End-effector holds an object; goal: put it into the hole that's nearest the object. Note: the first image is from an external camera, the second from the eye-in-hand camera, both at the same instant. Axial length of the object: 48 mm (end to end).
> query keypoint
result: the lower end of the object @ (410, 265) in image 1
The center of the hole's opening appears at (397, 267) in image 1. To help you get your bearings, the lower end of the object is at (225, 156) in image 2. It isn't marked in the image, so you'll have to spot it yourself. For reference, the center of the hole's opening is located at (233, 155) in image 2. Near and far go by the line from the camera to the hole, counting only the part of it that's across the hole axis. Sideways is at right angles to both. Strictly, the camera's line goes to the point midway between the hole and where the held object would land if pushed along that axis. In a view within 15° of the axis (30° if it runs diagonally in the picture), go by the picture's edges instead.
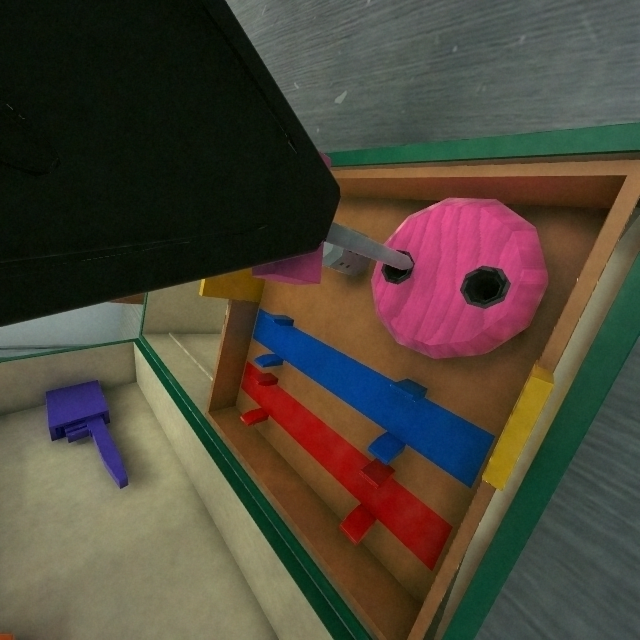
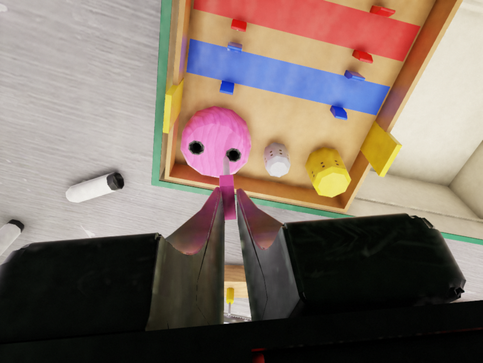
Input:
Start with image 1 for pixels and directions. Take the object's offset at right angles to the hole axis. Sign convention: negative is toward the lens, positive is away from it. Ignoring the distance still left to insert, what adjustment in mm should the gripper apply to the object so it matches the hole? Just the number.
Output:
4.5

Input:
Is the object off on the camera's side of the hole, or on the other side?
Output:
the camera's side

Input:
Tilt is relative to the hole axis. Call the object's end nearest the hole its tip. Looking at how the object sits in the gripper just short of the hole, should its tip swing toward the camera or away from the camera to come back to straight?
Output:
Its tip should swing 4° away from the camera.

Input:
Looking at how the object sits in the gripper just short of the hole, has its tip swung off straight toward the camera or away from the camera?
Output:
Its tip has swung 4° toward the camera.
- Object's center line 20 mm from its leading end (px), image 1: (370, 248)
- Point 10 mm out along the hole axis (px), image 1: (381, 260)
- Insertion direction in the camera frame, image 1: [0.66, 0.03, 0.75]
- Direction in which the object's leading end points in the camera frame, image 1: [0.71, 0.05, 0.70]
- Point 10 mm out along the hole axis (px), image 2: (232, 163)
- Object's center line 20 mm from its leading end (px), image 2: (226, 173)
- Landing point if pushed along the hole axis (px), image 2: (225, 155)
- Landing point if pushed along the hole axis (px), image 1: (412, 266)

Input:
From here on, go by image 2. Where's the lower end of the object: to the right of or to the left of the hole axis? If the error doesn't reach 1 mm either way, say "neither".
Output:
Left
